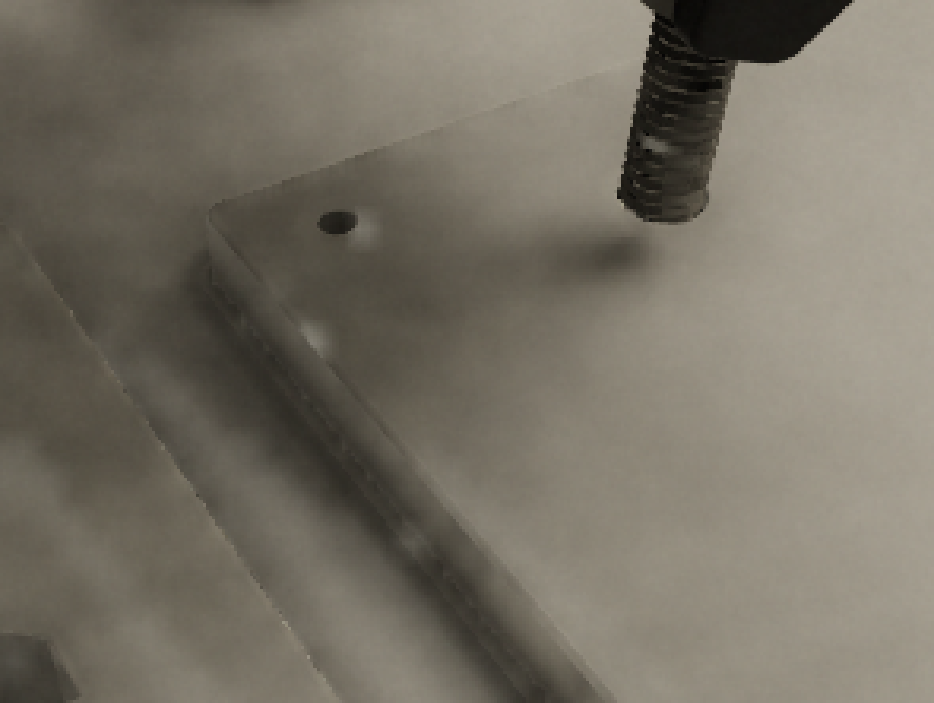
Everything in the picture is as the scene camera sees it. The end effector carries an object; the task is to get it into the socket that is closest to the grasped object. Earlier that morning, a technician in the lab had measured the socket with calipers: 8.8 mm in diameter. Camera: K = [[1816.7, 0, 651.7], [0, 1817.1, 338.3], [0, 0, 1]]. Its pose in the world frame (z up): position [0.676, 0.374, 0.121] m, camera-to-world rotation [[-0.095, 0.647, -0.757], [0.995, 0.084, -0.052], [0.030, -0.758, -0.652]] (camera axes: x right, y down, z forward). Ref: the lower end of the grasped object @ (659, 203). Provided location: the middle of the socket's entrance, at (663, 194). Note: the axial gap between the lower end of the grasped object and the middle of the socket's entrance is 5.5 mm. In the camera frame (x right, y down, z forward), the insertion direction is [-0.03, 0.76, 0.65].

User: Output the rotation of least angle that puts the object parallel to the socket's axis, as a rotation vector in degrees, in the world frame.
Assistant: [8, 8, 0]

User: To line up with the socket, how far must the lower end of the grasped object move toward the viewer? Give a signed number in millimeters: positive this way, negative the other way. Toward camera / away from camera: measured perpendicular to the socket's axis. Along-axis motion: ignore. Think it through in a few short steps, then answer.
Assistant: Bottom at (659, 203), socket at (663, 194)
Gap along the axis ≈ 5.5 mm
Pushed straight in, it lands at (657, 248)
Its miss has a component of 54.3 px toward the viewer
Scale that way ≈ 6.17 px/mm
Offset = 54.3 / 6.17 = 8.8 mm
Answer: -8.8

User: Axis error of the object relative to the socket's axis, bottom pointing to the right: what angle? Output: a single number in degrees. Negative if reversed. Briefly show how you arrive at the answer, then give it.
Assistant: Bottom at (659, 203)
10 mm back along its center line: (680, 108)
If it were straight, that would be at (662, 113)
The difference has a component of 17.2 px to the right
At about 11.04 px/mm, that's 17.2 / 11.04 = 1.6 mm
Its back end leans asin(1.6 / 10) = 9° that way, so its bottom points to the left
Answer: -9

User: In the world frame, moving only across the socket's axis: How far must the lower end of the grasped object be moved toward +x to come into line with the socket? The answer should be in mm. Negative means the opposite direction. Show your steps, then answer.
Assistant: Move to the right ≈ 0.4 mm, along [-0.07, 1.00, 0.00]
Move away from the viewer ≈ 8.8 mm, along [-1.00, -0.07, 0.00]
x: 0.4 × -0.07 + 8.8 × -1.0 = -8.8 mm
Answer: -8.8

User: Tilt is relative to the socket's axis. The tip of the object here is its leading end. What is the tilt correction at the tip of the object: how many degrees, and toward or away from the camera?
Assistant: 8° away from the camera

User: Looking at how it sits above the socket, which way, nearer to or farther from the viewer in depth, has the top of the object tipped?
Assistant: Away from the viewer

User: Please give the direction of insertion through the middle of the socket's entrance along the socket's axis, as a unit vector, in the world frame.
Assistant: [0.00, 0.00, -1.00]

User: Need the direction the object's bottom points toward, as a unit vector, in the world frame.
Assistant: [0.15, -0.15, -0.98]

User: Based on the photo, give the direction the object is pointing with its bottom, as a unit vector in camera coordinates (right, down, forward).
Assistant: [-0.19, 0.82, 0.53]

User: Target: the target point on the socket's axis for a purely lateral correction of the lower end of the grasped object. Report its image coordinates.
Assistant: (665, 149)
